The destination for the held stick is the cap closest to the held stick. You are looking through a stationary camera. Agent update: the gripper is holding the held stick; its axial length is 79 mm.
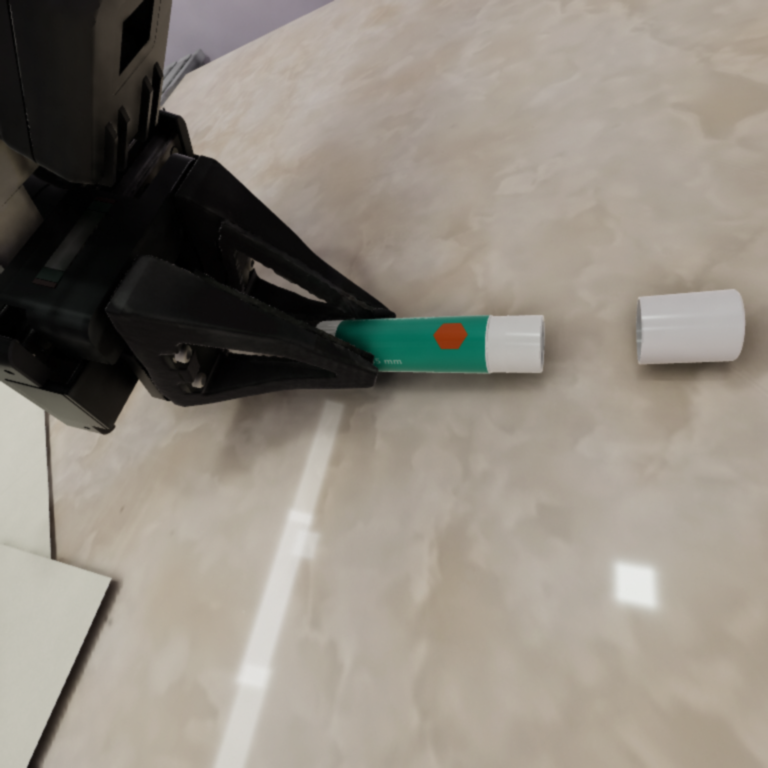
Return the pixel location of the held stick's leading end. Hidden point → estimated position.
(542, 344)

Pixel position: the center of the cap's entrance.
(638, 330)

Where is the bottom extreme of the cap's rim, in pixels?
(639, 362)

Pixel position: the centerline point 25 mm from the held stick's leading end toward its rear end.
(463, 344)

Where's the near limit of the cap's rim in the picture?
(641, 330)

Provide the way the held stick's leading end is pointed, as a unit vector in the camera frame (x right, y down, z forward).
[0.92, 0.03, -0.40]

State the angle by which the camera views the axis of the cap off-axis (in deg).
86

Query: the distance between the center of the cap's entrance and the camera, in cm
14.4 cm

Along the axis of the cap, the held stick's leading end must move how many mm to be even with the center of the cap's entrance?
25.8 mm

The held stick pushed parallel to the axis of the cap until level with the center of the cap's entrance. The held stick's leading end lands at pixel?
(639, 339)

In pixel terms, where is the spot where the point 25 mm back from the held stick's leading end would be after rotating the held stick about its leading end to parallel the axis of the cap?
(464, 348)

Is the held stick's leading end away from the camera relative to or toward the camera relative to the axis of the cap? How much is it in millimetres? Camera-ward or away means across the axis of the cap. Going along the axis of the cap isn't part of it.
Hard to tell from this view: somewhere between 10.0 mm toward and 5.0 mm away. I'd look again from closer, or from another side.

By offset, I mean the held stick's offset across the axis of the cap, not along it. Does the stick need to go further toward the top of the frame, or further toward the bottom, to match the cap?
Further toward the top

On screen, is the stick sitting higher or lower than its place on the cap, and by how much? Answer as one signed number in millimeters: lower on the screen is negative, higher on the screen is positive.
-2.3 mm

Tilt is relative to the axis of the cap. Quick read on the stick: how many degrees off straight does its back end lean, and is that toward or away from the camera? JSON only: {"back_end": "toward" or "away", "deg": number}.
{"back_end": "toward", "deg": 3}

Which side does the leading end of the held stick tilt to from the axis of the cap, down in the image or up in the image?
down

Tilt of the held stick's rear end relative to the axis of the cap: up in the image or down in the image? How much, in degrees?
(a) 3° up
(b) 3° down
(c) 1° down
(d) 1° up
a

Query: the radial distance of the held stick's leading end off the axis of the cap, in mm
4.1
